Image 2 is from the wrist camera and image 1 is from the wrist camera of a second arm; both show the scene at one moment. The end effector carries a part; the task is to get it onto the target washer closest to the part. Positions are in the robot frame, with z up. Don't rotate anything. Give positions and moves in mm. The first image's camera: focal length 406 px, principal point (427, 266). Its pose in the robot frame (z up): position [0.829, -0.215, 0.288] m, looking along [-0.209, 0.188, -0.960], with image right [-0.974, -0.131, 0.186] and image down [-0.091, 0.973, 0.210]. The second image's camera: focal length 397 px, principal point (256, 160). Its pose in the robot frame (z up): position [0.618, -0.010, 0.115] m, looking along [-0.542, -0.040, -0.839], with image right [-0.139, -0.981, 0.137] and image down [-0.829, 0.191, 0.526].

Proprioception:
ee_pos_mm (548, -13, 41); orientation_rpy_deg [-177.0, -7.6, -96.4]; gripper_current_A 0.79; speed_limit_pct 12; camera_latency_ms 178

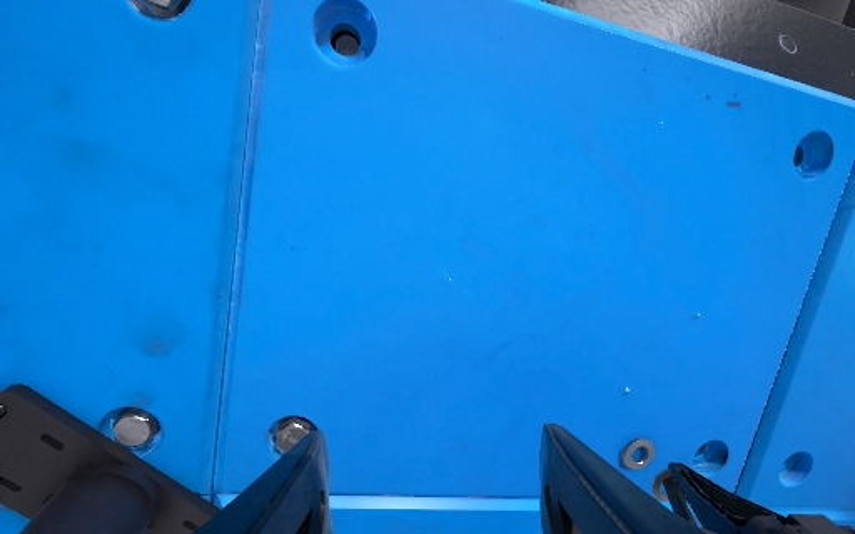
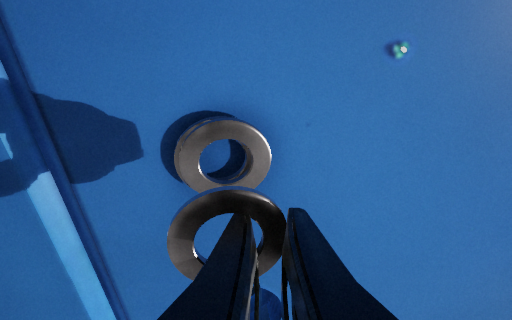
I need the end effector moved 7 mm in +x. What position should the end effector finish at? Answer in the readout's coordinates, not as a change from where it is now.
(555, -13, 41)
